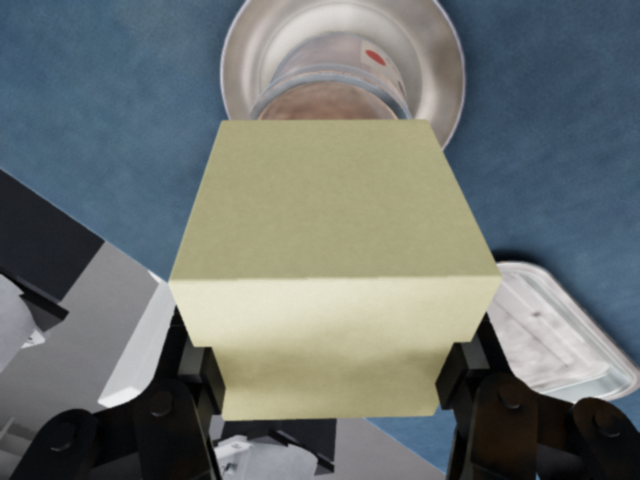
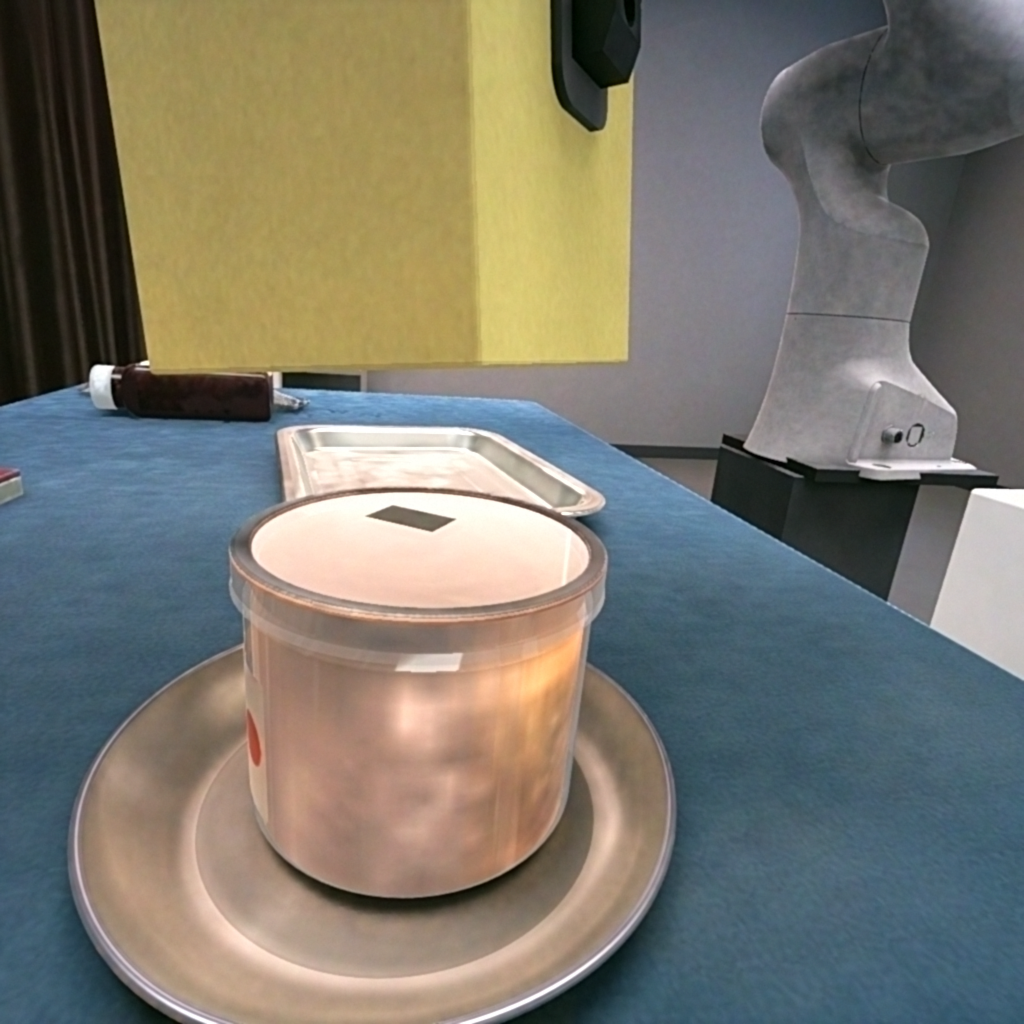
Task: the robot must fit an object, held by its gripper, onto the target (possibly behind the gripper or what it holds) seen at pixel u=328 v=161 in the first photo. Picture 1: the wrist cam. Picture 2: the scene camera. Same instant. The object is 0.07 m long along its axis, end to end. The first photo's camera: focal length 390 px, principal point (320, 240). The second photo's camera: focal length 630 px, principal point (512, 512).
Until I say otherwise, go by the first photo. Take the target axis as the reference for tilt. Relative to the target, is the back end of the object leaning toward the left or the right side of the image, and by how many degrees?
Toward the right side, 7 degrees

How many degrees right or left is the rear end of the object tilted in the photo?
7° right.

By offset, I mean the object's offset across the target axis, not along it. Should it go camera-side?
No.

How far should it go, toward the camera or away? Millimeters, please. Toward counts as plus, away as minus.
-5 mm

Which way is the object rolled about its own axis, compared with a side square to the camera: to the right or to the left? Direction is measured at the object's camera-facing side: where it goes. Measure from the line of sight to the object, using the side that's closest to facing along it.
right

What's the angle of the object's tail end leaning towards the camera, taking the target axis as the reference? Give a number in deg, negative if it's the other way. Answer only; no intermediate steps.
0

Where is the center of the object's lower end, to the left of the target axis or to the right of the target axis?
right
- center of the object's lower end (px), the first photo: (323, 201)
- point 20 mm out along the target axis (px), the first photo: (324, 185)
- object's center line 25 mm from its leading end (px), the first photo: (326, 246)
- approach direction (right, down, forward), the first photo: [0.10, -0.68, 0.73]
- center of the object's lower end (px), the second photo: (417, 368)
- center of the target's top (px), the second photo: (426, 534)
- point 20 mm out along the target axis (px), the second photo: (430, 448)
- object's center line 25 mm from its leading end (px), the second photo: (409, 238)
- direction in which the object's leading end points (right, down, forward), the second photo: [0.02, 0.97, 0.23]
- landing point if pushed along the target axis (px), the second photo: (410, 538)
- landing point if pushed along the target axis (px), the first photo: (330, 153)

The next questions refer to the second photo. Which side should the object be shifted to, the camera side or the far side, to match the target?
The far side, 3 mm.

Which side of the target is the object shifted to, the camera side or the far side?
The camera side, 3 mm.

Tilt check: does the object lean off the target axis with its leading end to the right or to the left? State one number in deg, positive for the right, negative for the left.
5

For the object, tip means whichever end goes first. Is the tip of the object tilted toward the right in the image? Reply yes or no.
yes
